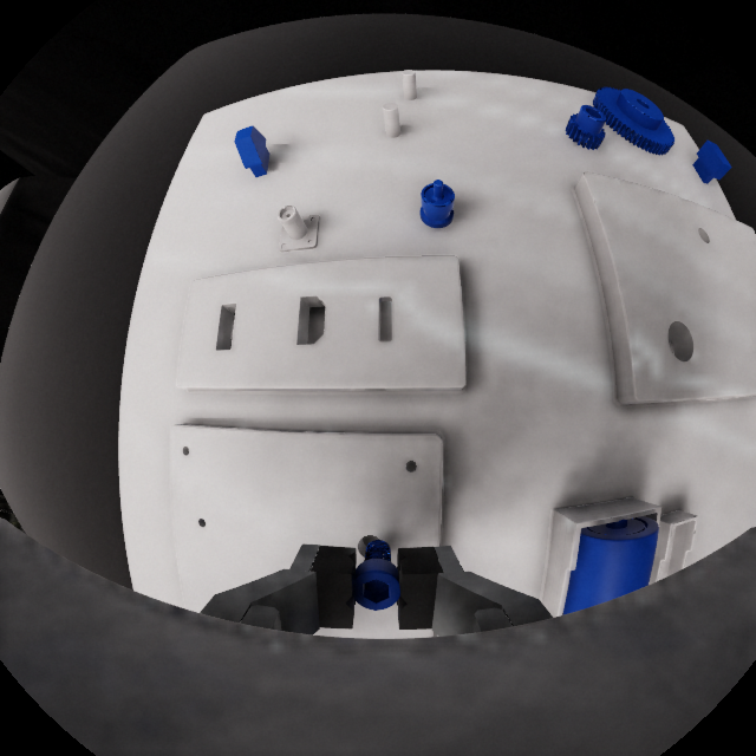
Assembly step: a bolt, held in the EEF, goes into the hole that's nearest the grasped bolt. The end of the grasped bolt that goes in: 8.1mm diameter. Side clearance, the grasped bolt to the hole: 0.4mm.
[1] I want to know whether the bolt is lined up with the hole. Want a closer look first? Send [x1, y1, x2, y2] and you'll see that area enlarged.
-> [300, 510, 420, 630]
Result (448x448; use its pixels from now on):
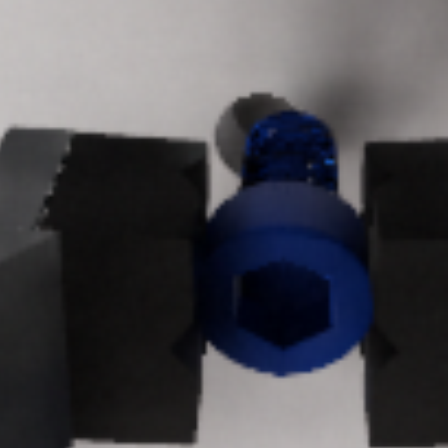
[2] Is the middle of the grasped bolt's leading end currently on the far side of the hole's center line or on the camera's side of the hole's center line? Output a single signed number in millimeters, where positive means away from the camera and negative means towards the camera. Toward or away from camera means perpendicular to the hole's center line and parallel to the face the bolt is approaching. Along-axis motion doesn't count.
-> -1.6
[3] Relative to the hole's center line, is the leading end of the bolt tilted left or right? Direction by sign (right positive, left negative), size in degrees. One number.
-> -6
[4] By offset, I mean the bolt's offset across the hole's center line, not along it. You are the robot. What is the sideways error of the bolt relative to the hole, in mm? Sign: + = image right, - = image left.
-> +2.6 mm
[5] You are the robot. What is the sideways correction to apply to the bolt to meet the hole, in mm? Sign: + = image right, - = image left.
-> -2.6 mm
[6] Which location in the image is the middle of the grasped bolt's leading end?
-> (290, 149)
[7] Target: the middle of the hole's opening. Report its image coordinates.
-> (263, 139)
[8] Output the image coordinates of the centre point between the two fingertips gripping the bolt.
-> (284, 210)
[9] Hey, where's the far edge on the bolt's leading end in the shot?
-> (276, 186)
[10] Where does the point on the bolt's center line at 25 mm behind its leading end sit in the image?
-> (284, 282)
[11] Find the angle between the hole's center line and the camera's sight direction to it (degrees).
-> 23°
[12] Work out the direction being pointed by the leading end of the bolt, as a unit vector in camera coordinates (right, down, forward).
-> [0.02, 0.13, 0.99]
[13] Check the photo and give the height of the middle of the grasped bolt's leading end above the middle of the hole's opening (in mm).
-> 3.6 mm
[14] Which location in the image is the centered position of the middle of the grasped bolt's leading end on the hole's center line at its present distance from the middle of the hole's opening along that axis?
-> (257, 153)
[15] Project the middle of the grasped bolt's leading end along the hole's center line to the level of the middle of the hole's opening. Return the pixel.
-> (295, 135)
